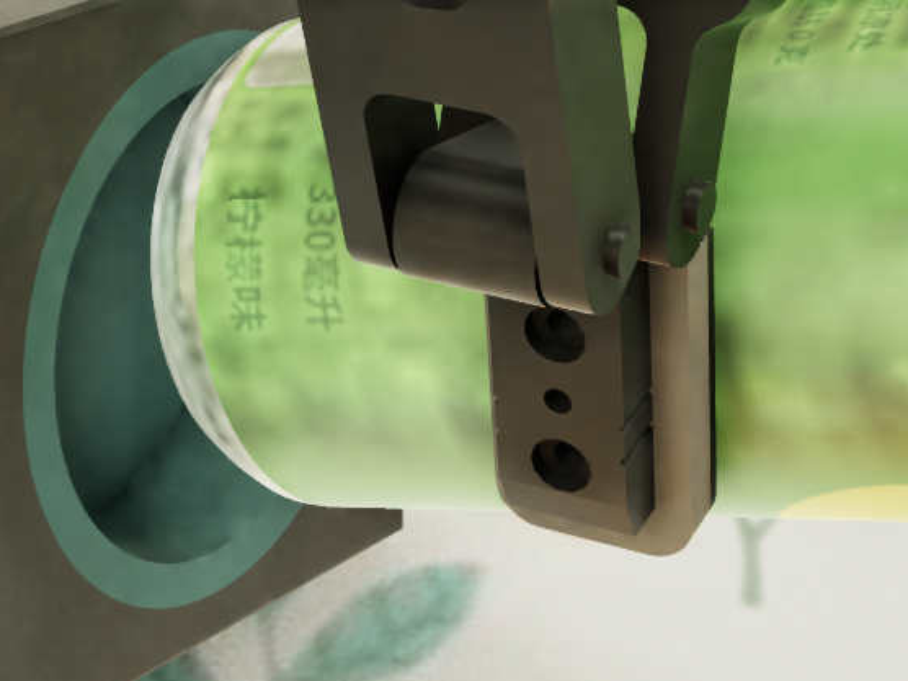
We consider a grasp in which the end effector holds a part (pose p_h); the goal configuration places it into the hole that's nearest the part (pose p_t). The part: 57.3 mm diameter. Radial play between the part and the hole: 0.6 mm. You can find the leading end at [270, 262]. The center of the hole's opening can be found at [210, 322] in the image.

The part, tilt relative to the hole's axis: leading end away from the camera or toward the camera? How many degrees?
away, 1.3 degrees
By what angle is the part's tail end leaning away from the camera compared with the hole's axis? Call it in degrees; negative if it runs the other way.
-1.3
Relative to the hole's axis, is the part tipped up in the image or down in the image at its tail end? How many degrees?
up, 10.6 degrees
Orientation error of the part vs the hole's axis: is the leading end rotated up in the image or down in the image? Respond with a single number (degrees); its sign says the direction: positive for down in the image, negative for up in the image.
10.6
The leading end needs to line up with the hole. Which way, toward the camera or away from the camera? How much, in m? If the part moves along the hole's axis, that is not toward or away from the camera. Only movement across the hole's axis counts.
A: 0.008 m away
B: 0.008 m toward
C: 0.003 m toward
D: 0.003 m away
C
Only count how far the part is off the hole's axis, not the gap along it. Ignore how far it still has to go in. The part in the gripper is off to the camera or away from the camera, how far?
Away from the camera, 3 mm.
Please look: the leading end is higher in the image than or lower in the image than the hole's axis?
higher
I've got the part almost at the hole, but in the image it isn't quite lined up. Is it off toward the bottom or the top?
top
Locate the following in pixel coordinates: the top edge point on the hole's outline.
[261, 80]
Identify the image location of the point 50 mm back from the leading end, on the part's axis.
[645, 254]
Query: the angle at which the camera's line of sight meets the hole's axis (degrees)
55.2 degrees
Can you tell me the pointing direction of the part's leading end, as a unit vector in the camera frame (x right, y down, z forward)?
[-0.83, -0.02, 0.56]
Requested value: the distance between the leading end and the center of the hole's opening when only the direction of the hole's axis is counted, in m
0.005 m
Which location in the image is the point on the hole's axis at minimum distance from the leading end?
[241, 329]
